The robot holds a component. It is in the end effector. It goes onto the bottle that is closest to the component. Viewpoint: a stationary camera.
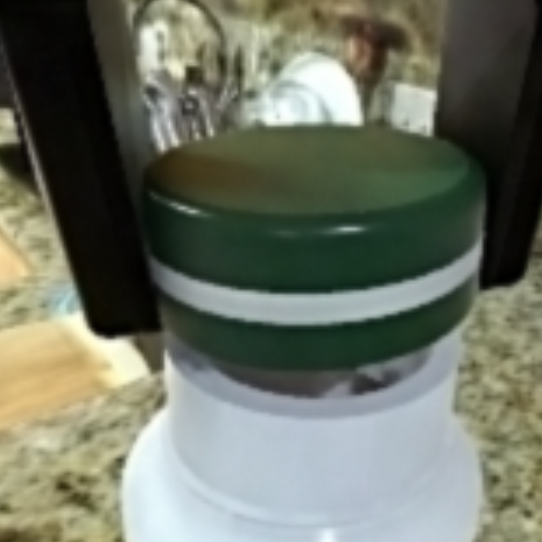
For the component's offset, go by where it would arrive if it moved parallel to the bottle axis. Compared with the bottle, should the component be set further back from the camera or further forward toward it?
Further back
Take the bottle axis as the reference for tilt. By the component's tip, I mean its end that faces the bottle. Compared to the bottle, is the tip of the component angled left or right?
Right.
